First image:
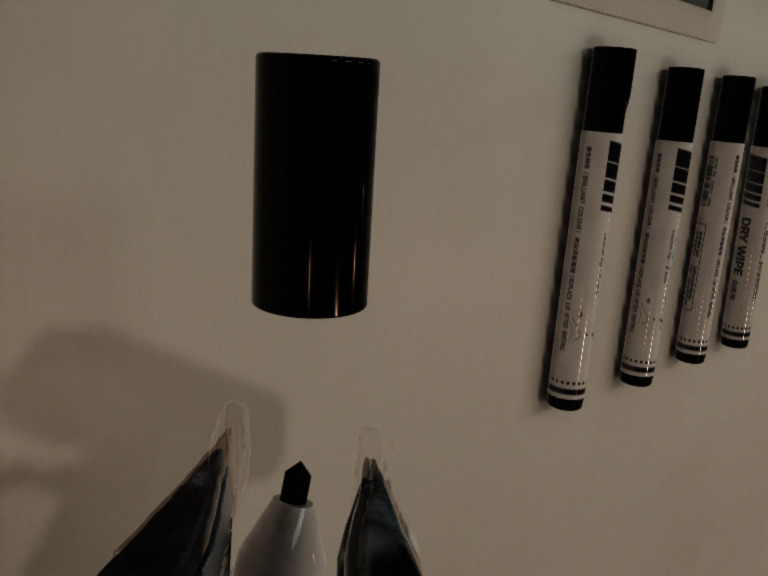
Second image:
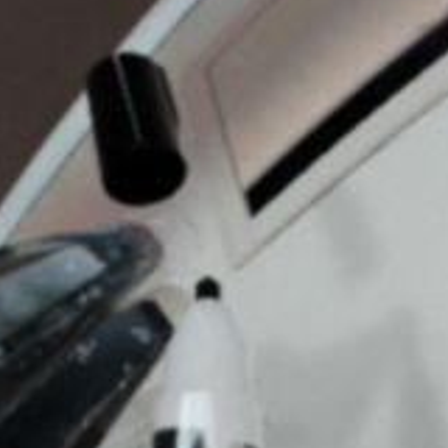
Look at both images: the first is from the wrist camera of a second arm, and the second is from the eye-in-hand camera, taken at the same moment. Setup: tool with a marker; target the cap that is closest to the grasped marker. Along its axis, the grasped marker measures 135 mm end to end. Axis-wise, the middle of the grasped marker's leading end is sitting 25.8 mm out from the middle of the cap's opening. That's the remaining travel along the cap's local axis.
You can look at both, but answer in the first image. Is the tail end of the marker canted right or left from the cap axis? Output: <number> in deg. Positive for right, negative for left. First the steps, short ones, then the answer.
Leading end at (300, 460)
10 mm back along its center line: (287, 527)
If it were straight, that would be at (298, 522)
The difference has a component of 10.4 px left
At about 6.82 px/mm, that's 10.4 / 6.82 = 1.5 mm
Its tail end leans asin(1.5 / 10) = 9° that way, so its leading end points right
Answer: -9

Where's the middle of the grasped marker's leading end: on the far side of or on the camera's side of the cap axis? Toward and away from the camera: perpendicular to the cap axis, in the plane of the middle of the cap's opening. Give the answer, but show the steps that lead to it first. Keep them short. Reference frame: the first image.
The first image: leading end at (300, 460), cap at (309, 302)
The second image: leading end at (208, 275), cap at (144, 176)
Let g be the gap along the axis, d the offset away from the first image's camera, and s the offset to the right in the first image
s ≈ -0.4 mm
In the first image it looks 23.1 mm out along the axis: 0.96 g - 0.27 d = 23.1
In the second image it looks 6.1 mm across the axis (right is positive): 1.0 d + 0.05 s = 6.1
Solving: g = 25.8 mm, d = 6.1 mm
Answer: far side

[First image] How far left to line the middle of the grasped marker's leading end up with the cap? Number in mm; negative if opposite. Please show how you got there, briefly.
Leading end at (300, 460), cap at (309, 302)
Gap along the axis ≈ 25.8 mm
Pushed straight in, it lands at (307, 290)
Its miss has a component of 2.9 px left
Scale that way ≈ 7.48 px/mm
Offset = 2.9 / 7.48 = 0.4 mm
Answer: -0.4

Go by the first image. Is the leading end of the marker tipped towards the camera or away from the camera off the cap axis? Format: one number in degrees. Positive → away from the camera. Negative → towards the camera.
+12
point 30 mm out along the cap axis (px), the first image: (301, 508)
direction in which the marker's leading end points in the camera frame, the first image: [0.19, -0.98, -0.03]
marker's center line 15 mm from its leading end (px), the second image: (207, 360)
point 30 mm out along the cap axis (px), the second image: (174, 301)
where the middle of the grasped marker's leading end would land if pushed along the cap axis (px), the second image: (179, 171)

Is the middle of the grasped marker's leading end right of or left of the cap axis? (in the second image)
right

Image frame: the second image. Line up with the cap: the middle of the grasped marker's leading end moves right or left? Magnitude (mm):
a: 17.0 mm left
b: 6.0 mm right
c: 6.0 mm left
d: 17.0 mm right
c
